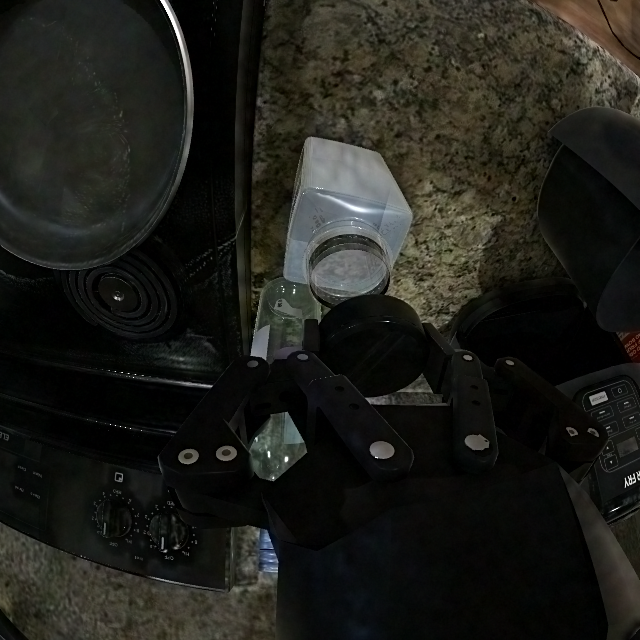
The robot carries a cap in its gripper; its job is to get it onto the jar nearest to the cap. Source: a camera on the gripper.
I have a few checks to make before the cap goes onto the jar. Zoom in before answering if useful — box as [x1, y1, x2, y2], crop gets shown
[240, 190, 430, 380]
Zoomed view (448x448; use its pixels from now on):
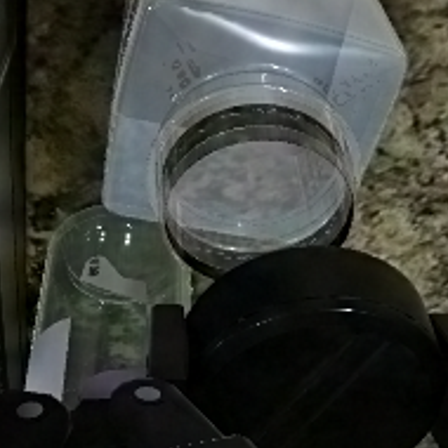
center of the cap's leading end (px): (305, 345)
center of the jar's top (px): (259, 219)
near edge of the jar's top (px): (245, 135)
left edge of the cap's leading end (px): (181, 363)
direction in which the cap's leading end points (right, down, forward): [-0.01, -0.65, 0.76]
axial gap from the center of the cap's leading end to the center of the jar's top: 34.0 mm
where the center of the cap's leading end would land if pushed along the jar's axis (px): (288, 241)
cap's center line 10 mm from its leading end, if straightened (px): (310, 381)
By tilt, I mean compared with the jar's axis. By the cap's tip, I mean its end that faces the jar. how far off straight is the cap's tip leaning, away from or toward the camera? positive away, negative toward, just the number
+6°
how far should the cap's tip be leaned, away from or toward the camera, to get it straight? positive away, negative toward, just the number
-6°
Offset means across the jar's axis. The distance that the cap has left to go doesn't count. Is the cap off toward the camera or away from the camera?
away from the camera
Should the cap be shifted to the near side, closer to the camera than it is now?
Yes
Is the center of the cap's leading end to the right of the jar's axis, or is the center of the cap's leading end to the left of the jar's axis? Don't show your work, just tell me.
right
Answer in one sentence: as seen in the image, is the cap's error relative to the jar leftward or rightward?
Its error is rightward.
